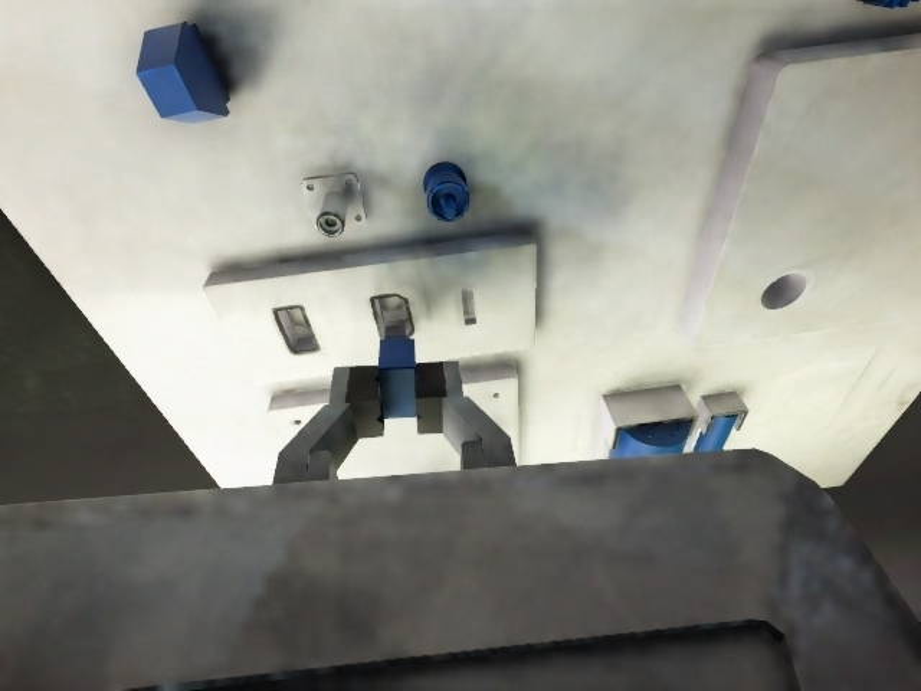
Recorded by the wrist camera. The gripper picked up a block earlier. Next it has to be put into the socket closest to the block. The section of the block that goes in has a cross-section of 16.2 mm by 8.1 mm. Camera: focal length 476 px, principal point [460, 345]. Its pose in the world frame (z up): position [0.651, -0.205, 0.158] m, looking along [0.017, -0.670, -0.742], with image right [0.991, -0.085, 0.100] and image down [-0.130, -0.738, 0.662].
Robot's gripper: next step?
Swing the block's back end 9° away from the viewer, pivoting on its leading end. Roll it 7° anticlockwise, as seen from its back end. Shift the block 2.0 mm to the left and 5.2 mm toward the viewer. Then guide it straight in.
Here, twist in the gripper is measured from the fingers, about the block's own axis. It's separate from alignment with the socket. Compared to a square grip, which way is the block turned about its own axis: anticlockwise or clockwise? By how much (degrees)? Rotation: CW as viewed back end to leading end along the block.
1° clockwise
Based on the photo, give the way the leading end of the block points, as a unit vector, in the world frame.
[-0.02, -0.15, -0.99]
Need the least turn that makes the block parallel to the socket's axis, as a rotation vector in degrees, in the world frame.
[8, -1, 0]
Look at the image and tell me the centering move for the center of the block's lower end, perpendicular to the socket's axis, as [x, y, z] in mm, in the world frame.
[-1.1, 5.5, 0.0]
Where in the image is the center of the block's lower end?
[399, 354]
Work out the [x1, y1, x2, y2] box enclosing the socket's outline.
[374, 296, 410, 340]
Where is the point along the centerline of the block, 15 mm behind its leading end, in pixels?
[398, 379]
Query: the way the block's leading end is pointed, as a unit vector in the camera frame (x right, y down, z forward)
[-0.11, -0.54, 0.83]
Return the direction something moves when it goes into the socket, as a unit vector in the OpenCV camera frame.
[-0.10, -0.66, 0.74]
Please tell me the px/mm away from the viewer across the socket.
2.1
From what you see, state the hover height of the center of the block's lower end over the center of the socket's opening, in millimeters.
14.1
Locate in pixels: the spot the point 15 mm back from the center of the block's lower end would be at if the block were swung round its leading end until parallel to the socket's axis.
[399, 384]
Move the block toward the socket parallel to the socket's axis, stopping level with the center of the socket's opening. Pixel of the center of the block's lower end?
[398, 329]
